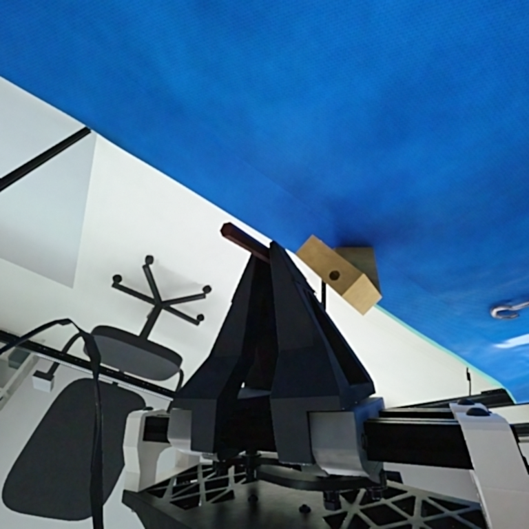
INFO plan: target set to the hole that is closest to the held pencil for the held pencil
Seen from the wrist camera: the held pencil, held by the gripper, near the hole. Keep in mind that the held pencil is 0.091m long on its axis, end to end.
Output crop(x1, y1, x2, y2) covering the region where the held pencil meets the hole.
crop(260, 230, 360, 330)
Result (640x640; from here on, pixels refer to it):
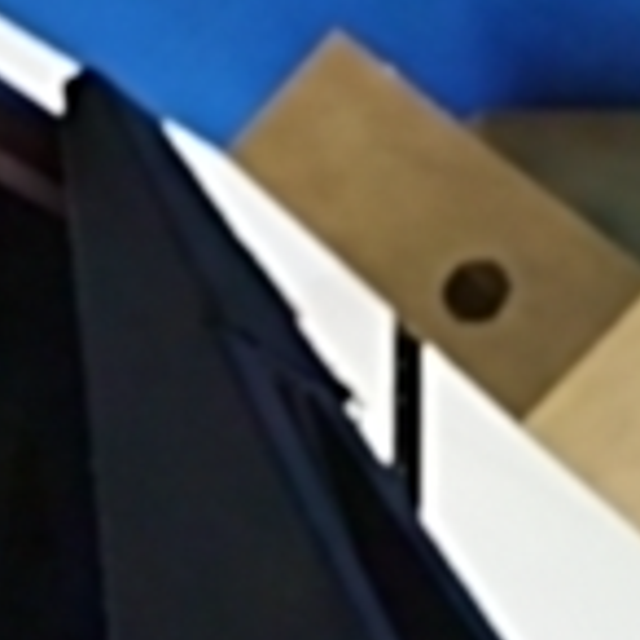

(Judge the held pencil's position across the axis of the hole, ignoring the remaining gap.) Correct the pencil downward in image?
No

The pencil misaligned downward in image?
Yes

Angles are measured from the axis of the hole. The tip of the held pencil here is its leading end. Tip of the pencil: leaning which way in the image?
Left

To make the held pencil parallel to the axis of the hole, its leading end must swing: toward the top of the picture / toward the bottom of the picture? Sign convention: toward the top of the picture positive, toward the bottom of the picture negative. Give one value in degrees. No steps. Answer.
-7

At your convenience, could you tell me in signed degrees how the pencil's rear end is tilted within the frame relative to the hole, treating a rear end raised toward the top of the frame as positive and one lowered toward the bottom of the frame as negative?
-7°
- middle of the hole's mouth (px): (476, 291)
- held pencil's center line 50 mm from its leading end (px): (86, 181)
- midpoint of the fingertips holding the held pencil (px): (81, 153)
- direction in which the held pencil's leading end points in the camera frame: [0.50, 0.27, 0.82]
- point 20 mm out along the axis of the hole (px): (407, 222)
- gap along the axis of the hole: 0.012 m
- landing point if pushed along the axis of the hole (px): (348, 352)
